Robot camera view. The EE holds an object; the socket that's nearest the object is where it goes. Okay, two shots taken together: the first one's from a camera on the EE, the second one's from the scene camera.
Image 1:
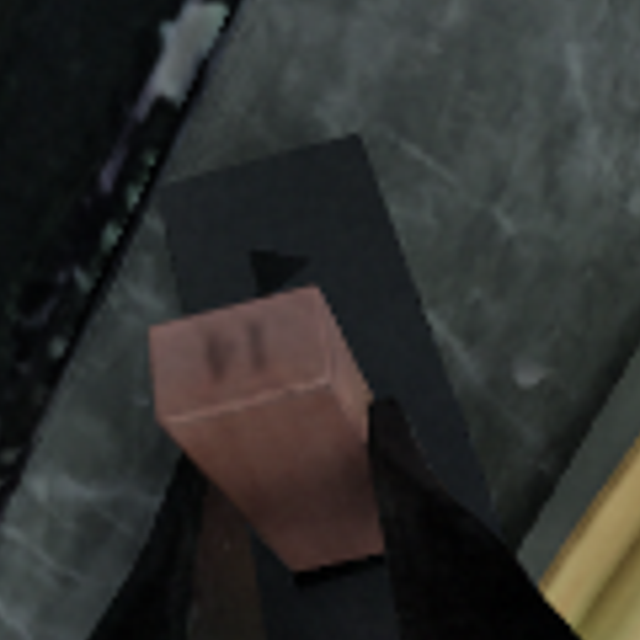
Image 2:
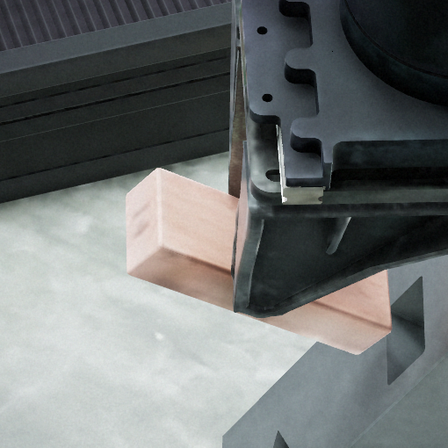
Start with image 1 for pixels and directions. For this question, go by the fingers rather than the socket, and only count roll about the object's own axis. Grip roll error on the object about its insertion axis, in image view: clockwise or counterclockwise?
clockwise
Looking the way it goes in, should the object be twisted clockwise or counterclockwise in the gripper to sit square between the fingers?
It should be twisted counterclockwise in the gripper.
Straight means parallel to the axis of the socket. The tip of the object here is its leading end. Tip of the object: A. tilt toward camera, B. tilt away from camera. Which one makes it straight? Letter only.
A
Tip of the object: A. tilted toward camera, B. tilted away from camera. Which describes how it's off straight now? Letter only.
B
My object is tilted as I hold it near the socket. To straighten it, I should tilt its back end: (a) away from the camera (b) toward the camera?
a
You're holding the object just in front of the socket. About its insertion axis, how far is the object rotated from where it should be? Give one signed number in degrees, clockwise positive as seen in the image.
+6.0°
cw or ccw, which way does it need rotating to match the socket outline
ccw
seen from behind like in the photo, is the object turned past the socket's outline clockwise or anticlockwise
clockwise
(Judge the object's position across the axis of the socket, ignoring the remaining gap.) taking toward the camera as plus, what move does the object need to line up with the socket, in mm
-3.7 mm
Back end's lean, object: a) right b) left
b
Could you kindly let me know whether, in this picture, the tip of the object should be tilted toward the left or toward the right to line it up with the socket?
The tip should be tilted toward the left.
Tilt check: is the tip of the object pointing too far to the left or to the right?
right
